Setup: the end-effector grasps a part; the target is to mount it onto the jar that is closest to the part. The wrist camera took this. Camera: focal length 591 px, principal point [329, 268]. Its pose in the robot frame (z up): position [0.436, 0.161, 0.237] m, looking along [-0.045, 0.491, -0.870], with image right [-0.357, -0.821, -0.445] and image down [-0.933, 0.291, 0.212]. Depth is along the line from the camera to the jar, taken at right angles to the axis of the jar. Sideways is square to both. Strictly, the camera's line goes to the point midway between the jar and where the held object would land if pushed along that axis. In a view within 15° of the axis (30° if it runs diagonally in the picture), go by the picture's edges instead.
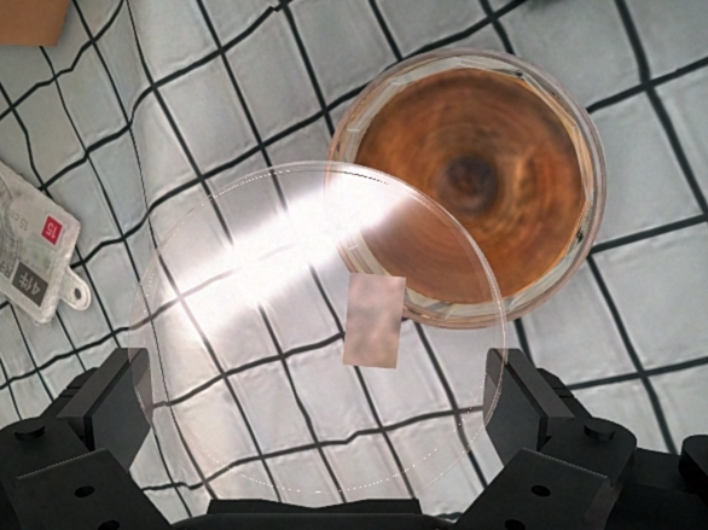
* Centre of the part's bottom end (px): [319, 338]
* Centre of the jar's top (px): [447, 195]
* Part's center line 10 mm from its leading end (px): [318, 354]
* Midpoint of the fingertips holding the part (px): [318, 374]
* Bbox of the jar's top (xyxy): [322, 47, 602, 330]
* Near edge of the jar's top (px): [583, 115]
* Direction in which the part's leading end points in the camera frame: [-0.01, -0.24, 0.97]
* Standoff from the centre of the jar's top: 52 mm
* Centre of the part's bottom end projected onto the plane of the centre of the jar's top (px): [393, 287]
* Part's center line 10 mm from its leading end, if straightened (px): [298, 352]
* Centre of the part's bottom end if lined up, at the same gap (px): [383, 220]
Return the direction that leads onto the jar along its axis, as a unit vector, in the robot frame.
[0.00, 0.00, -1.00]
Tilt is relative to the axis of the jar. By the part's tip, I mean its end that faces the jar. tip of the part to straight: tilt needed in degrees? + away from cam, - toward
-23°
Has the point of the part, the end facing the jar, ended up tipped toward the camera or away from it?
Away from it
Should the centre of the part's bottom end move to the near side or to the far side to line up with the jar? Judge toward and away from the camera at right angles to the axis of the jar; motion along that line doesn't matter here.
Near side
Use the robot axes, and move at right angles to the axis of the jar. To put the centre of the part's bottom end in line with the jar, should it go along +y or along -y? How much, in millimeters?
27 mm -y
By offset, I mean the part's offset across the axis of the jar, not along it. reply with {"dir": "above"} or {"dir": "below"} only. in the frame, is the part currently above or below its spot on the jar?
{"dir": "below"}
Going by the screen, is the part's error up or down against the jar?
The error is down on the screen.
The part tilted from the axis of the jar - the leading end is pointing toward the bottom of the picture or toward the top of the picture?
Up
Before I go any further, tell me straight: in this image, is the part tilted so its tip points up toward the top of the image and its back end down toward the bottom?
Yes
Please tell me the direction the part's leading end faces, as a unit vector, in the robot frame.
[0.18, 0.41, -0.89]
